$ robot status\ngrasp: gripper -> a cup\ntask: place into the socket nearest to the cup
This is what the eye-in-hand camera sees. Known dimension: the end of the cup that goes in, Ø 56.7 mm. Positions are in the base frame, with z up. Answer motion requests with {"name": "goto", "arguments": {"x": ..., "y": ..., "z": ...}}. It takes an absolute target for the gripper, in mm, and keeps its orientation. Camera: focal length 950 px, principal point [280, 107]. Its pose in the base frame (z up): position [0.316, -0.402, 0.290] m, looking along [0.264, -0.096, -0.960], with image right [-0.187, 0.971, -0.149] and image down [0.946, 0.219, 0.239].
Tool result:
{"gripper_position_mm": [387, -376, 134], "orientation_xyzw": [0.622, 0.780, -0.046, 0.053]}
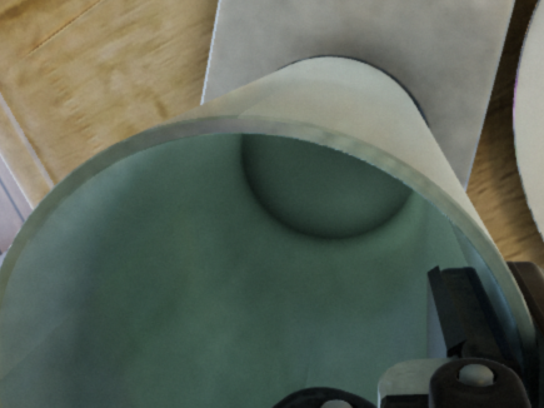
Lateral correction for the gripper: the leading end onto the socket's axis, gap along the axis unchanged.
{"name": "goto", "arguments": {"x": 390, "y": -376, "z": 134}}
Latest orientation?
[0.622, 0.780, -0.046, 0.053]
